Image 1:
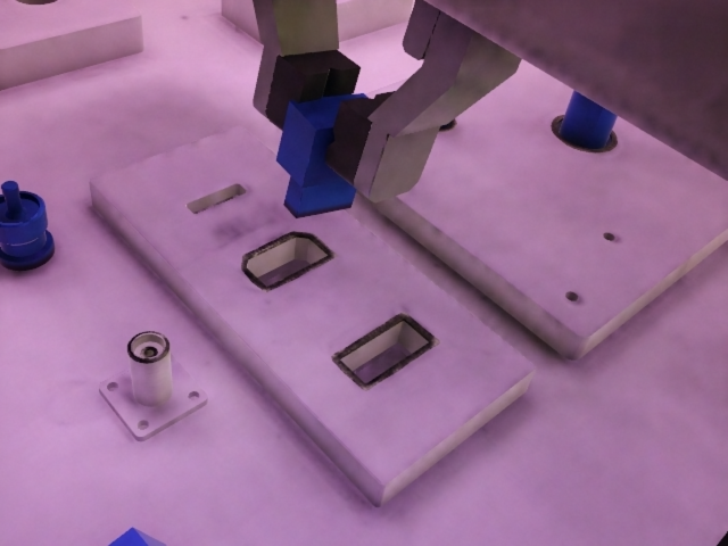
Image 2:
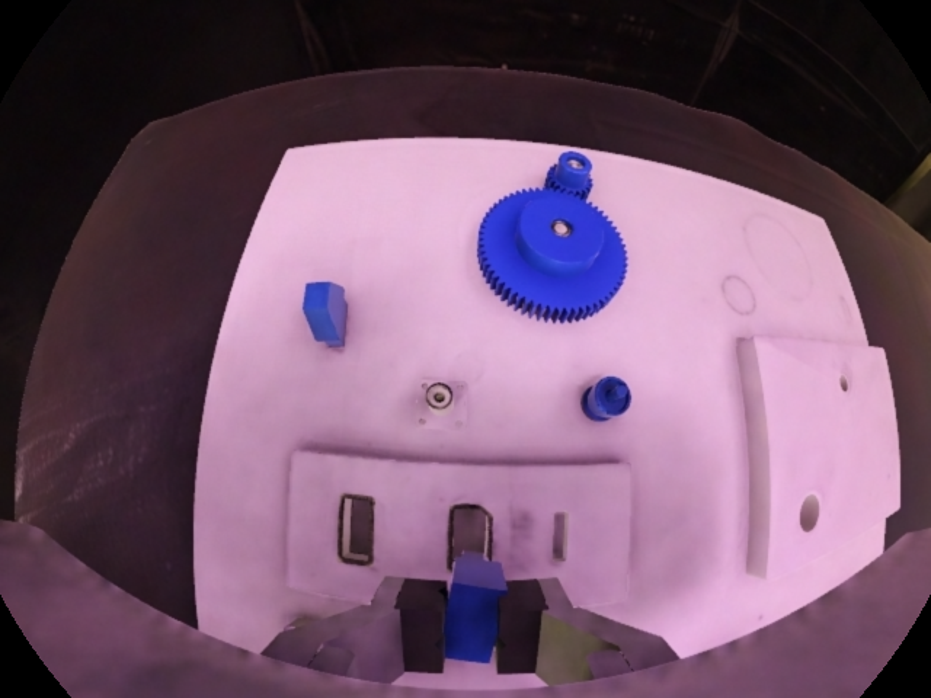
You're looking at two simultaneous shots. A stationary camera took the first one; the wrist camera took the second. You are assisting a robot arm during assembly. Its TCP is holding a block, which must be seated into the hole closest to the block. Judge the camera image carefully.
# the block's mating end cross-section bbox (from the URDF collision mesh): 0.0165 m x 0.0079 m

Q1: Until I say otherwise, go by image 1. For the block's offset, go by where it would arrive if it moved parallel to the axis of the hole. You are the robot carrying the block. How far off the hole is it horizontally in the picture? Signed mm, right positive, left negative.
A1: +6 mm
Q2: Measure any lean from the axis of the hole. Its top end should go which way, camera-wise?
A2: Toward the camera.
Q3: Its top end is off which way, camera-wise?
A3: Away from the camera.
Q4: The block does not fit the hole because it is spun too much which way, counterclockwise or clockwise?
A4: clockwise
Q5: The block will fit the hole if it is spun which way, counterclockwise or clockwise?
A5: counterclockwise
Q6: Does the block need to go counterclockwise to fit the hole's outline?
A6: Yes
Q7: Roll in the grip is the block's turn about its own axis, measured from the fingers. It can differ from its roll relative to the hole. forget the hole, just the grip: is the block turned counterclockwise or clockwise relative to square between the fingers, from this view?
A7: clockwise
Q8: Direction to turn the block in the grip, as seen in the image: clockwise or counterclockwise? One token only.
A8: counterclockwise
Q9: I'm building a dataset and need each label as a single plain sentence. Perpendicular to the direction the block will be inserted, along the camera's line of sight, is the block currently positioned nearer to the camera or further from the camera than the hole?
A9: It is positioned further from the camera.
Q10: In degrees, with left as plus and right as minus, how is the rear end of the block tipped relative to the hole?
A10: -8°
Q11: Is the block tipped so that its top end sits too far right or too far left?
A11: right
